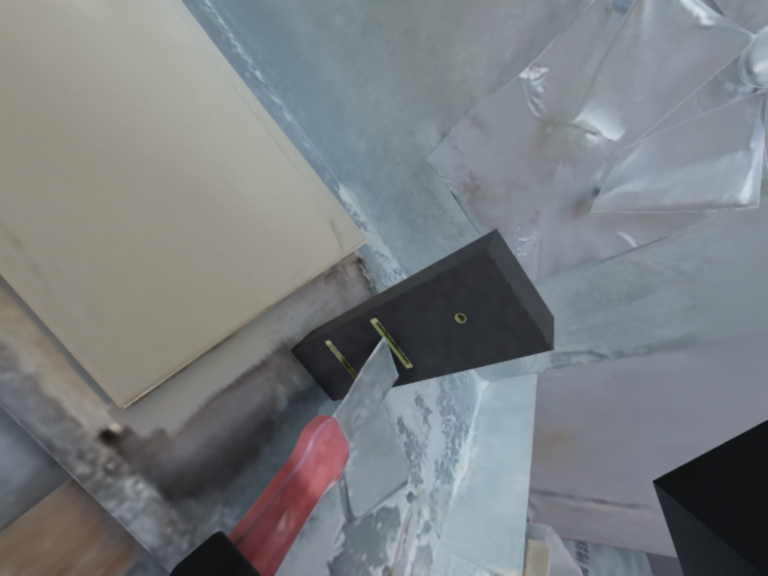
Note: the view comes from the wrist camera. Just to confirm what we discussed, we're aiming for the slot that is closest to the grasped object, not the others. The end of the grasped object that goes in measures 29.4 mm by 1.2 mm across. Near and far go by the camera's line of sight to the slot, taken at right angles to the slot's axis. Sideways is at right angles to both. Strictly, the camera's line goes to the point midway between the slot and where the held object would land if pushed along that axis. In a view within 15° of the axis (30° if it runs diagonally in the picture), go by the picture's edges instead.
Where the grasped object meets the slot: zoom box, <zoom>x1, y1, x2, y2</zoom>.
<zoom>210, 230, 530, 550</zoom>
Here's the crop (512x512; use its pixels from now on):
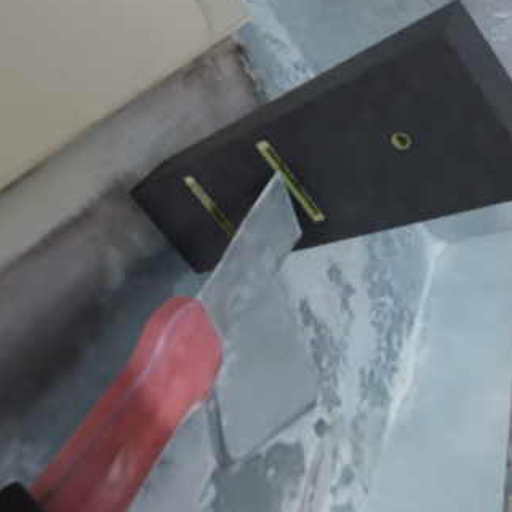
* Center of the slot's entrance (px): (290, 182)
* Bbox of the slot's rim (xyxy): [260, 146, 320, 216]
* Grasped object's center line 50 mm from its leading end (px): (215, 312)
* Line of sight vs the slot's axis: 48°
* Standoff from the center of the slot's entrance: 5.5 mm

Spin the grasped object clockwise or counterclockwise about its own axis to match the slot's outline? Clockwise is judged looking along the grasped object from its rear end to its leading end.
Counterclockwise

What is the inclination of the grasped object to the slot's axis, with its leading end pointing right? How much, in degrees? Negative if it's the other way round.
1
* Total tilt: 1°
